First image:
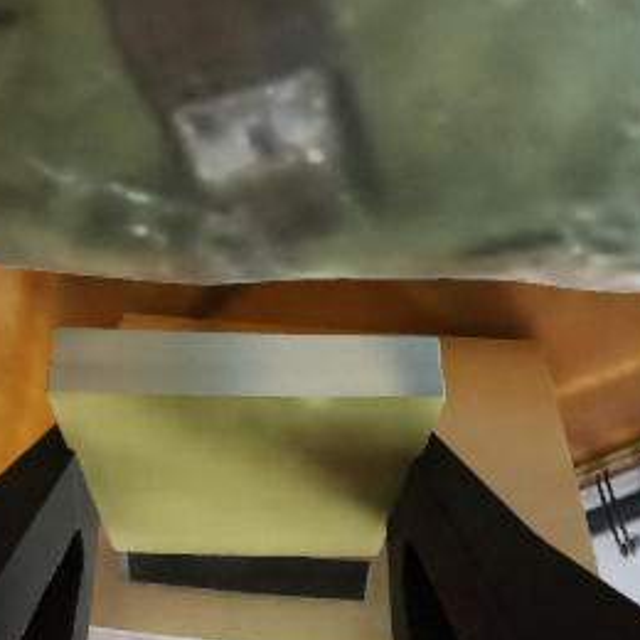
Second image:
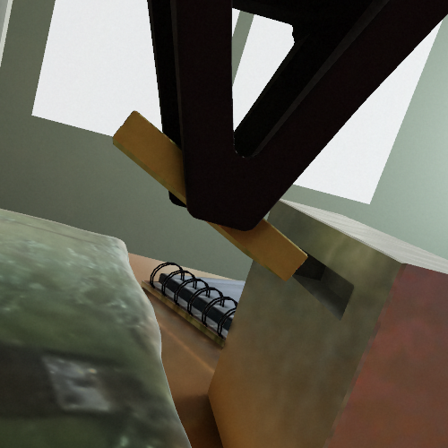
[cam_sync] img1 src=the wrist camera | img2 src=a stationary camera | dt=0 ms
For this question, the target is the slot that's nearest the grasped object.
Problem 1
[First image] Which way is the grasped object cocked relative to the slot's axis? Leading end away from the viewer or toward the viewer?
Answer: away
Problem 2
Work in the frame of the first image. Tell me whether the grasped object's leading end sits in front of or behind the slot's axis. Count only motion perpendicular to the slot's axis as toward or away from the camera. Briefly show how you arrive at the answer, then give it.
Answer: The first image: leading end at (246, 532), slot at (244, 573)
The second image: leading end at (273, 255), slot at (316, 278)
Let g be the gap along the axis, d the offset away from the first image's camera, and s the offset to the right in the first image
s ≈ 0.1 mm
In the first image it looks 5.9 mm out along the axis: 0.64 g + 0.77 d = 5.9
In the second image it looks 11.4 mm out along the axis: 0.91 g + 0.05 d + 0.4 s = 11.4
Solving: g = 12.6 mm, d = -2.8 mm
Final answer: in front
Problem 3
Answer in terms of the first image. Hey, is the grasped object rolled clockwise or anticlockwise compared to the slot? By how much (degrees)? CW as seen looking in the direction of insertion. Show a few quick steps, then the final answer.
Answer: Across its leading end, its midline runs from (115, 527) to (377, 533)
Matched to the slot, that would run from (116, 517) to (377, 543)
So it's rolled about 5° anticlockwise
Final answer: 5° anticlockwise
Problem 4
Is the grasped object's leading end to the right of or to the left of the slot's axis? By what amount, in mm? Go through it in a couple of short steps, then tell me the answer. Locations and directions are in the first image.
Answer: Leading end at (246, 532), slot at (244, 573)
Gap along the axis ≈ 12.6 mm
Pushed straight in, it lands at (244, 587)
Its miss has a component of 0.8 px to the right
Scale that way ≈ 6.61 px/mm
Offset = 0.8 / 6.61 = 0.1 mm
Final answer: 0.1 mm right
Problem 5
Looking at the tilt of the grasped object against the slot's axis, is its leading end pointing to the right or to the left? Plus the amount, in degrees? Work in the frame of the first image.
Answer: 0°
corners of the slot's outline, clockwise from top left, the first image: (125, 540), (370, 561), (370, 603), (114, 581)
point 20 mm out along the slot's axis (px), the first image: (246, 482)
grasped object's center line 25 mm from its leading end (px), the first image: (246, 468)
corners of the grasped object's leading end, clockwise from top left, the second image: (262, 234), (311, 257), (288, 283), (245, 254)
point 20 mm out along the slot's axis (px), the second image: (243, 259)
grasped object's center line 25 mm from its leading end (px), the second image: (200, 194)
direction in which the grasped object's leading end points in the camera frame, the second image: [0.78, 0.62, 0.11]
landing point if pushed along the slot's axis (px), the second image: (319, 267)
